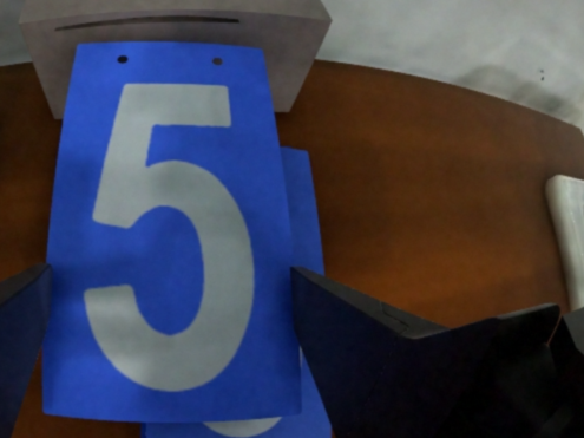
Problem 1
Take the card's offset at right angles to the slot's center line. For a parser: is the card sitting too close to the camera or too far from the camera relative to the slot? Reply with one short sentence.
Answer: It is too far from the camera.

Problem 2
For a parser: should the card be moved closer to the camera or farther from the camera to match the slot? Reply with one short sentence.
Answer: It should be moved closer to the camera.

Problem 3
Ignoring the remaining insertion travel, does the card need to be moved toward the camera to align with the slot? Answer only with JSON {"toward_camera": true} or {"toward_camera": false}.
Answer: {"toward_camera": true}

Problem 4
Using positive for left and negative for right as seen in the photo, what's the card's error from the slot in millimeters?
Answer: -8 mm

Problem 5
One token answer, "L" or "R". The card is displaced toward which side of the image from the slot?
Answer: R

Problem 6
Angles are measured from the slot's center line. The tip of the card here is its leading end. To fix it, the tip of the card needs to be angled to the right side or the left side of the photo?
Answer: It needs to be angled to the left side.

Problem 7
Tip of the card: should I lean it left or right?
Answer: Left.
